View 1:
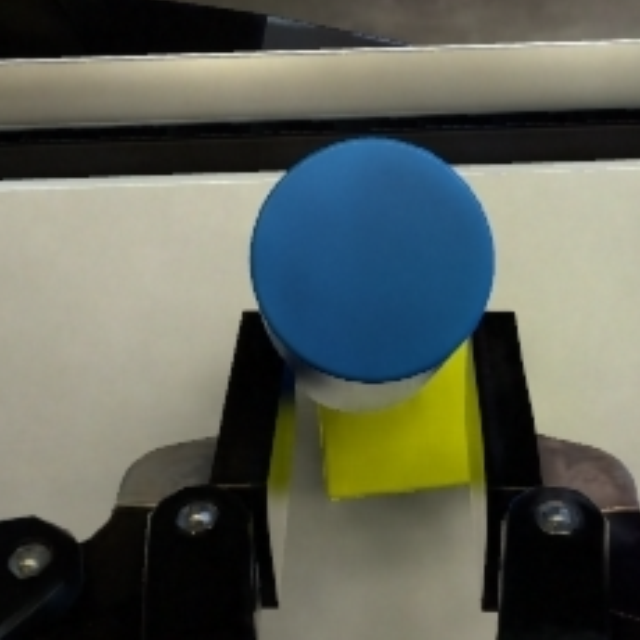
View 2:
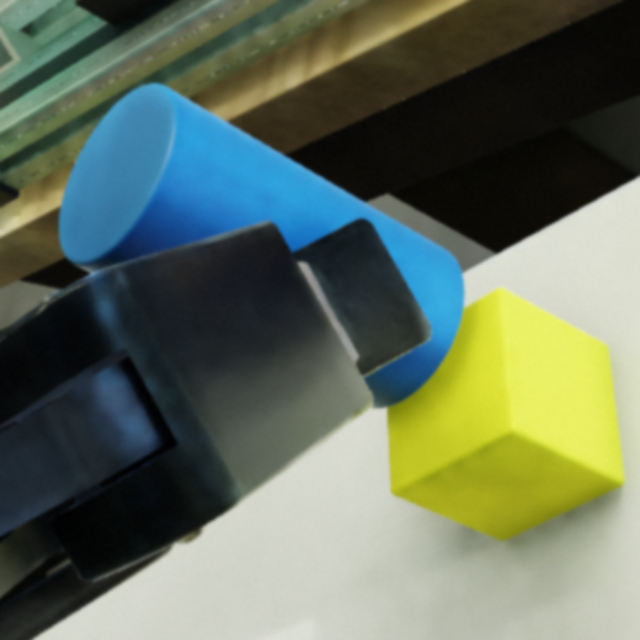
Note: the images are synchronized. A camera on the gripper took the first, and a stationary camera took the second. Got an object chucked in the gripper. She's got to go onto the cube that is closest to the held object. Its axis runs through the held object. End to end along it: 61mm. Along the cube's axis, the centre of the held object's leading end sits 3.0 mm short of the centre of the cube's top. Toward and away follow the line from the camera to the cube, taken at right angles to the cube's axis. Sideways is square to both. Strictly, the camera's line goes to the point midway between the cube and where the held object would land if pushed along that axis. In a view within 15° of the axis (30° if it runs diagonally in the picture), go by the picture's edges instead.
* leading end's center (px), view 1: [360, 321]
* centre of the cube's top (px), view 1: [402, 404]
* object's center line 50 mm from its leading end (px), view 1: [374, 273]
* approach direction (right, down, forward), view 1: [-0.04, 0.28, 0.96]
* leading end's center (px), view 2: [402, 327]
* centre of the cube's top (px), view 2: [443, 390]
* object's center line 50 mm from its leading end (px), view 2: [171, 202]
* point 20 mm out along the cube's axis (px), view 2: [355, 346]
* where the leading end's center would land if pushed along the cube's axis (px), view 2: [415, 334]
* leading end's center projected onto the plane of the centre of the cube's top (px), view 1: [359, 322]
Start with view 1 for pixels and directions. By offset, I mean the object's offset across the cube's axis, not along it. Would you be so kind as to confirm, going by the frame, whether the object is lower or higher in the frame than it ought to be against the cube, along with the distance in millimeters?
Higher, 13.4 mm
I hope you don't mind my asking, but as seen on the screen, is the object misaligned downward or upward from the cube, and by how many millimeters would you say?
Upward, 13.4 mm
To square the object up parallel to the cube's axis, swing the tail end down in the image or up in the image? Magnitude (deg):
down, 1°
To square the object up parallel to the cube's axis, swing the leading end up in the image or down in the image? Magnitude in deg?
up, 1°
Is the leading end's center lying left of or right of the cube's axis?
left
